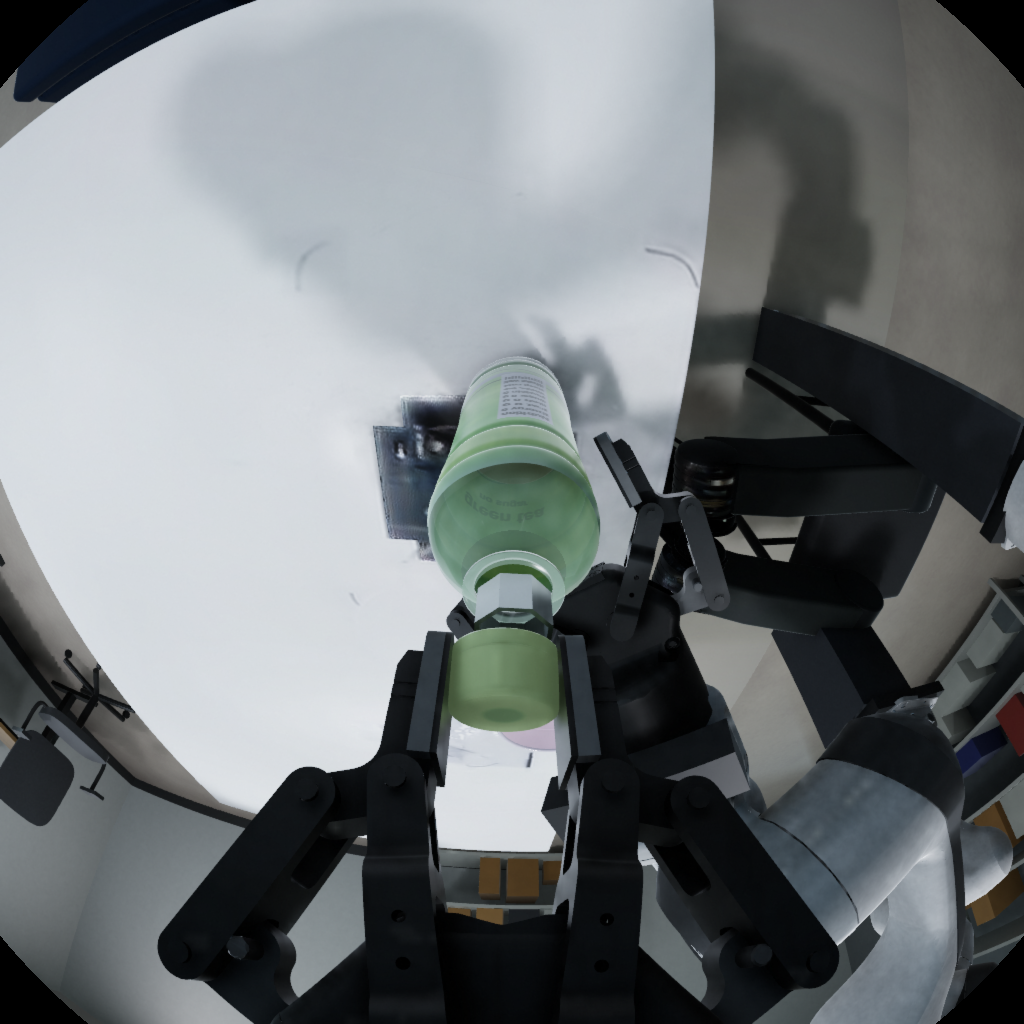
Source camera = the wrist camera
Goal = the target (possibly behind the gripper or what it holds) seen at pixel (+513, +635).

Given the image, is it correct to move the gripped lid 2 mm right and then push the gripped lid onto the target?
No. Swing the gripped lid's tail end 12° closer to the camera, pivoting on its leading end. Then make that move, and guide it straight on.
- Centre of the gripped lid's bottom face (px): (504,655)
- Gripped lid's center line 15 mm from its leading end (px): (503,705)
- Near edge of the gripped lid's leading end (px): (505,627)
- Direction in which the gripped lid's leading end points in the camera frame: [0.01, -0.69, 0.73]
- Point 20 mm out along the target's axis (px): (512,692)
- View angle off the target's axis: 47°
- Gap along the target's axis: 7 mm
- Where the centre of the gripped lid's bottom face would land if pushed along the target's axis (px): (505,635)
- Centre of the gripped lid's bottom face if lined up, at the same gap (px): (512,655)
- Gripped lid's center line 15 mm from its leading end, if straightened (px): (503,699)
